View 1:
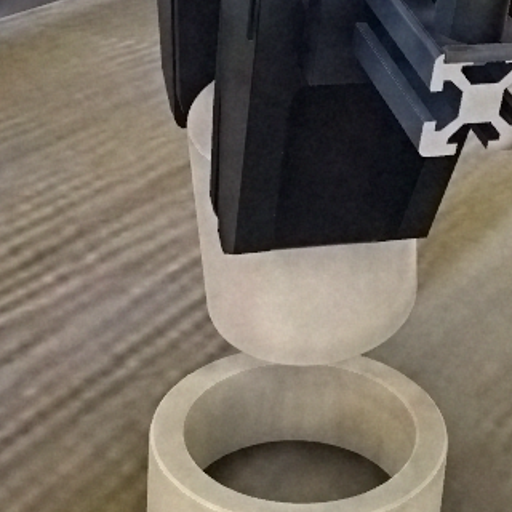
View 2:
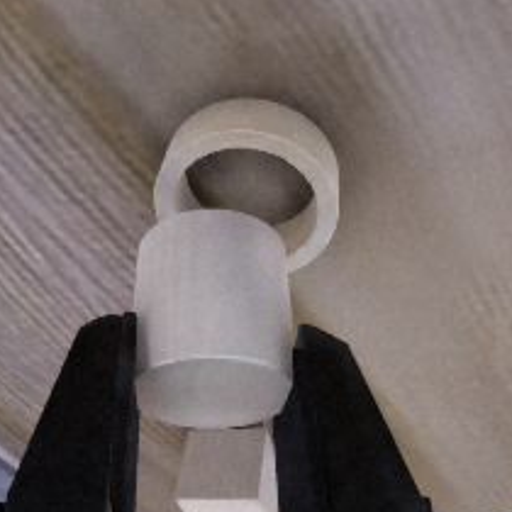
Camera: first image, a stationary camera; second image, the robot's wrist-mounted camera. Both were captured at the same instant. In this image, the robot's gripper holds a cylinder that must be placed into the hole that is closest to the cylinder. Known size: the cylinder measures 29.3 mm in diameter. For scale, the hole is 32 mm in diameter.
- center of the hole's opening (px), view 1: (301, 424)
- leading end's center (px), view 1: (312, 290)
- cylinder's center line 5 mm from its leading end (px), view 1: (311, 263)
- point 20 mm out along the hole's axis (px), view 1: (310, 300)
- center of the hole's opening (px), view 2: (244, 211)
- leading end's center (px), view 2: (211, 257)
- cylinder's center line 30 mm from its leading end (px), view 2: (212, 393)
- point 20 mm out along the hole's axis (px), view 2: (233, 272)
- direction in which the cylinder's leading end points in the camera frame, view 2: [-0.01, -0.70, 0.72]
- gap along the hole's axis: 18.6 mm
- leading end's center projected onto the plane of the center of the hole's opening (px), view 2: (224, 201)
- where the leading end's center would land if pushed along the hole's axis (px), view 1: (304, 403)
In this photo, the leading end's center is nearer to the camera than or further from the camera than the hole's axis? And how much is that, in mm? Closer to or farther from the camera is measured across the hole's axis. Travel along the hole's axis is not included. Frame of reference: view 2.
nearer, 1.5 mm
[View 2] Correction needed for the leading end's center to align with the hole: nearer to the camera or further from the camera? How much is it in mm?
further, 1.5 mm
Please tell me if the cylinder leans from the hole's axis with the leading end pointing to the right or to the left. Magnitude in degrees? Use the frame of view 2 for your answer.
left, 10.1°
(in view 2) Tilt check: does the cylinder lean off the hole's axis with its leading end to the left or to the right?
left
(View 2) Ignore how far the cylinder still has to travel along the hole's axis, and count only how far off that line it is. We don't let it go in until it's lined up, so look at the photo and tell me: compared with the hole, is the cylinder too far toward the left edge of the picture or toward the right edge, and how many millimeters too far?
Toward the left edge, 4.7 mm
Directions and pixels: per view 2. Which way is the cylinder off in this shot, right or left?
It's off to the left.
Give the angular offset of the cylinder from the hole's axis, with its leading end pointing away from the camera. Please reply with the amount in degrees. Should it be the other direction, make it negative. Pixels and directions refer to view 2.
-9.0
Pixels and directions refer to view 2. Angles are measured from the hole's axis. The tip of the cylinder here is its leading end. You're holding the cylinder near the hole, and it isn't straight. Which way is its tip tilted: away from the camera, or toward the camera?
toward
